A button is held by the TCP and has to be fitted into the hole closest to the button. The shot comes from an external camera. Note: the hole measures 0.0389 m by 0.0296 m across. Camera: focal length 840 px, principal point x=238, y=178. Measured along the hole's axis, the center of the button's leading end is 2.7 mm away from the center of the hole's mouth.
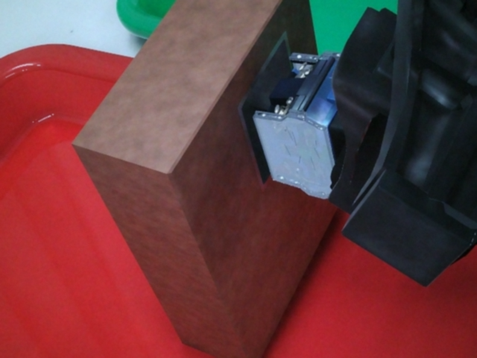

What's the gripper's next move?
Tilt the button's rear end 3 degrees down in the image and 2 degrees away from the camera, pivoting on its leading end. Move the button 0.6 mm towards the camera. Then slide it straight in.
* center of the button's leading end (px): x=282, y=117
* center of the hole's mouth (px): x=273, y=114
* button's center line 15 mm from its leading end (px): x=325, y=126
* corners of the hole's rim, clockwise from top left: x=284, y=37, x=301, y=119, x=263, y=186, x=240, y=107
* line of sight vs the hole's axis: 67 degrees
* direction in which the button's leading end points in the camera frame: [-0.86, -0.22, 0.45]
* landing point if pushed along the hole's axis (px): x=274, y=115
